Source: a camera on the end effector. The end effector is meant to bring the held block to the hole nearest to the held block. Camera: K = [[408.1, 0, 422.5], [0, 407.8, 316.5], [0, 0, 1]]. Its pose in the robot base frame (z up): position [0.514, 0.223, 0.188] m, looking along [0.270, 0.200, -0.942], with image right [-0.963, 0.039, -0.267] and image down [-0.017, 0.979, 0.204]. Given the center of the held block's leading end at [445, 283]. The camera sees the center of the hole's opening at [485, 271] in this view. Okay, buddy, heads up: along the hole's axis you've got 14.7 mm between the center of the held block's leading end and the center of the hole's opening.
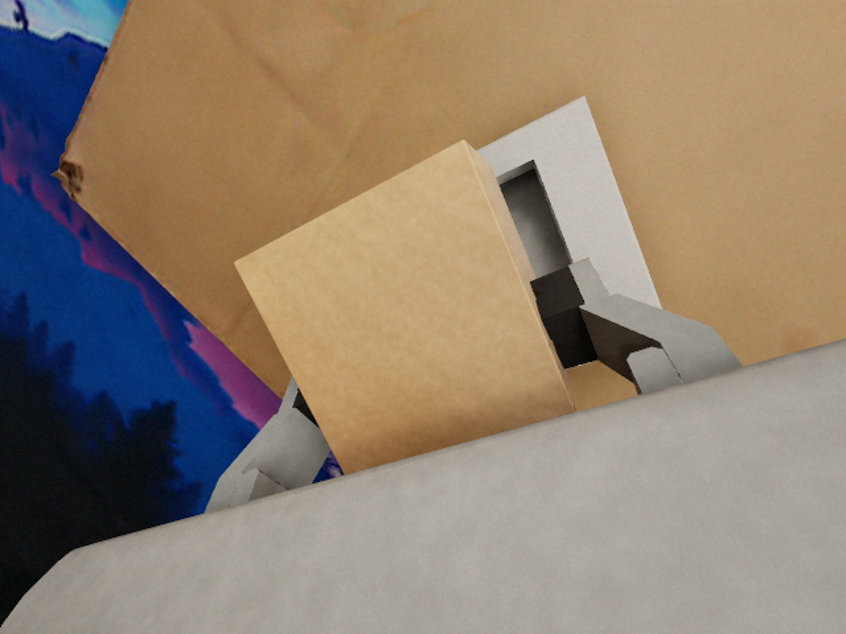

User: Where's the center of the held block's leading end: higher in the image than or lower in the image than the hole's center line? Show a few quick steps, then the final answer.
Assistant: Leading end at [445, 283], hole at [485, 271]
Gap along the axis ≈ 14.7 mm
Pushed straight in, it lands at [453, 278]
Its miss has a component of 7.8 px down in the image
Scale that way ≈ 2.59 px/mm
Offset = 7.8 / 2.59 = 3.0 mm
=> Lower
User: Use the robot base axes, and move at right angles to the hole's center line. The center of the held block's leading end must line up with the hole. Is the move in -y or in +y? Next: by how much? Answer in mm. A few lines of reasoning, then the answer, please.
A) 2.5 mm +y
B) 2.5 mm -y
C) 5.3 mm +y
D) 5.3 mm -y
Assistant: Move right ≈ 12.4 mm, along [-1.00, 0.04, 0.00]
Move down in the image ≈ -3.0 mm, along [0.04, 1.00, 0.00]
y: 12.4 × 0.04 + -3.0 × 1.0 = -2.5 mm
=> B
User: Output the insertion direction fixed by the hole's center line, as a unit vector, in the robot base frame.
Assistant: [0.00, 0.00, -1.00]
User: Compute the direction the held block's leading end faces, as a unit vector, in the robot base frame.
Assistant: [0.03, -0.06, -1.00]
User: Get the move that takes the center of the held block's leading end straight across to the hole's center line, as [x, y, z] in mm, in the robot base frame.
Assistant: [-12.6, -2.5, 0.0]
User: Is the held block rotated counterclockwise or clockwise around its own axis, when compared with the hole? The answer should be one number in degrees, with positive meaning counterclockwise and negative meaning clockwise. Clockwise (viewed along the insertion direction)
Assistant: 0
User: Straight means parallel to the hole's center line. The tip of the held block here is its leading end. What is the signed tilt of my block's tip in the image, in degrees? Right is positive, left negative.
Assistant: -2°
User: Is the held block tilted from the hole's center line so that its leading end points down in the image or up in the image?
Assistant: Up
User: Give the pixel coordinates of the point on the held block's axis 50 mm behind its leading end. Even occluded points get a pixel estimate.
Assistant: [406, 321]
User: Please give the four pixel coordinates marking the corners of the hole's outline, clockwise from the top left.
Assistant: [386, 229], [533, 158], [594, 317], [444, 367]
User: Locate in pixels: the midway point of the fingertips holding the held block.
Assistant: [436, 333]
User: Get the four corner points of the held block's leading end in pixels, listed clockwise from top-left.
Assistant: [340, 240], [490, 165], [557, 329], [407, 380]
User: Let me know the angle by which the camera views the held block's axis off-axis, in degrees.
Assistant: 15 degrees
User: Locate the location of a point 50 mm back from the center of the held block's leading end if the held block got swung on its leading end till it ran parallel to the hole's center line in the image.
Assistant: [400, 309]
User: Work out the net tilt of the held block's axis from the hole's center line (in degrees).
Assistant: 4 degrees
